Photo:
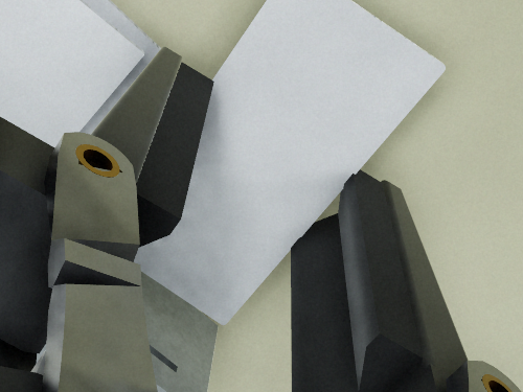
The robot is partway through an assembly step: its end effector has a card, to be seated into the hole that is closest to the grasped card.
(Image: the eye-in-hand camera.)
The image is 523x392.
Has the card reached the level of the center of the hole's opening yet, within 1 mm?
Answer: no
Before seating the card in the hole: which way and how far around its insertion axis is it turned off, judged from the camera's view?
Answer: clockwise 6°
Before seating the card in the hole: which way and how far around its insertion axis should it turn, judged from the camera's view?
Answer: counterclockwise 6°
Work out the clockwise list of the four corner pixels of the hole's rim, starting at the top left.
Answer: [62, 275], [177, 366], [176, 372], [59, 281]
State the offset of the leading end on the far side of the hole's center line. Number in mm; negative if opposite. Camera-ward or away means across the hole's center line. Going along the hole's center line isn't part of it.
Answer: +7
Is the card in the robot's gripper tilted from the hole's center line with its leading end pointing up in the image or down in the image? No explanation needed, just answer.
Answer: down
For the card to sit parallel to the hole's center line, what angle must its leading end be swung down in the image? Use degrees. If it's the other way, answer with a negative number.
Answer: -11
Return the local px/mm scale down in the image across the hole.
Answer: 4.4
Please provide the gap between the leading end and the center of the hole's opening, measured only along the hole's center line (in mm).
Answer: 11
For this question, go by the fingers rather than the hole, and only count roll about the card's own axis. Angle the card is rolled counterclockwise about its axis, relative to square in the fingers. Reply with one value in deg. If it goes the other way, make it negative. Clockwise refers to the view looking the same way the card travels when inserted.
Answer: -7
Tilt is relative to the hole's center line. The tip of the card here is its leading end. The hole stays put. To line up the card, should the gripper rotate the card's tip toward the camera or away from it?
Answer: Rotate the tip 2° toward the camera.
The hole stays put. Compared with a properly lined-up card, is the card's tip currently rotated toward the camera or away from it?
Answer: The tip is rotated 2° away from the camera.
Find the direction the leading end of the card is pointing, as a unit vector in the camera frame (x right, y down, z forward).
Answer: [-0.50, 0.72, 0.48]
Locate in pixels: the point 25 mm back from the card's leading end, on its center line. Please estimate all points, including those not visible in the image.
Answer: [222, 206]
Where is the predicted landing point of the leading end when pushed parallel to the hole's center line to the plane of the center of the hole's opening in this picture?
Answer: [132, 309]
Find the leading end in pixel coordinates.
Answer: [163, 284]
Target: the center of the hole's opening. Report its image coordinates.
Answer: [120, 324]
